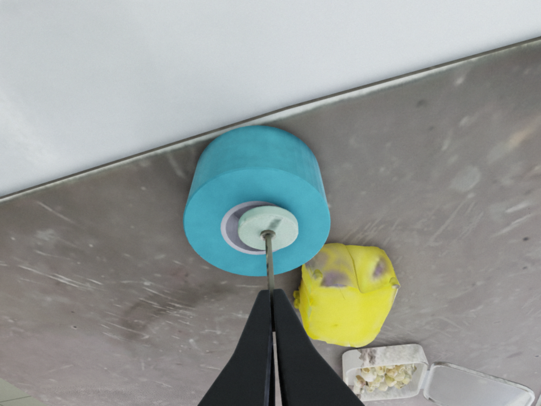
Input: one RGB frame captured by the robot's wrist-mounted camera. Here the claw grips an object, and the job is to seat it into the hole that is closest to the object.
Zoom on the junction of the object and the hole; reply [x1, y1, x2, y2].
[170, 160, 350, 340]
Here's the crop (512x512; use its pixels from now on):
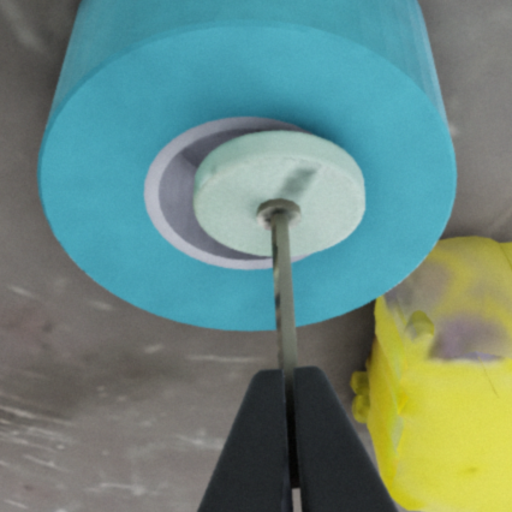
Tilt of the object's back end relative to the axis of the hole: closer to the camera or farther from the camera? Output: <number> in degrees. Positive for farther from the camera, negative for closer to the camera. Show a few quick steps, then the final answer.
Leading end at (279, 182)
20 mm back along its center line: (278, 313)
If it were straight, that would be at (280, 294)
The difference has a component of 20.4 px farther from the camera
At about 5.5 px/mm, that's 20.4 / 5.5 = 3.7 mm
Its back end leans asin(3.7 / 20) = 11° that way, so its leading end points closer to the camera
Final answer: 11
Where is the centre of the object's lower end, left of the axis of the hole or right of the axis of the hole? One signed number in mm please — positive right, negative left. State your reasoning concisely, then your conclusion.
Leading end at (279, 182), hole at (248, 198)
Gap along the axis ≈ 2.8 mm
Pushed straight in, it lands at (278, 169)
Its miss has a component of 30.8 px right
Scale that way ≈ 7.18 px/mm
Offset = 30.8 / 7.18 = 4.3 mm
Final answer: 4.3
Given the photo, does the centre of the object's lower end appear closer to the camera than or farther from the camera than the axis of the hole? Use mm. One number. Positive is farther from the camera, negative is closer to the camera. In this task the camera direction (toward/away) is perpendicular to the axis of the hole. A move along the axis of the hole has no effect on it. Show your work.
Leading end at (279, 182), hole at (248, 198)
Gap along the axis ≈ 2.8 mm
Pushed straight in, it lands at (278, 169)
Its miss has a component of 29.0 px closer to the camera
Scale that way ≈ 5.33 px/mm
Offset = 29.0 / 5.33 = 5.4 mm
Final answer: -5.4
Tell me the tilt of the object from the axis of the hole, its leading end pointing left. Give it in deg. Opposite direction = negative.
-1
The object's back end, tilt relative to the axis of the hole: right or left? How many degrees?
Left, 1°
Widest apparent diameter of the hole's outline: 179 px
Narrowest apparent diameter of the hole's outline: 131 px
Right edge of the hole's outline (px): (337, 198)
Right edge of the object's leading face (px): (364, 183)
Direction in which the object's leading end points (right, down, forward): [0.00, -0.76, 0.65]
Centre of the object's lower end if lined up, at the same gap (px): (247, 211)
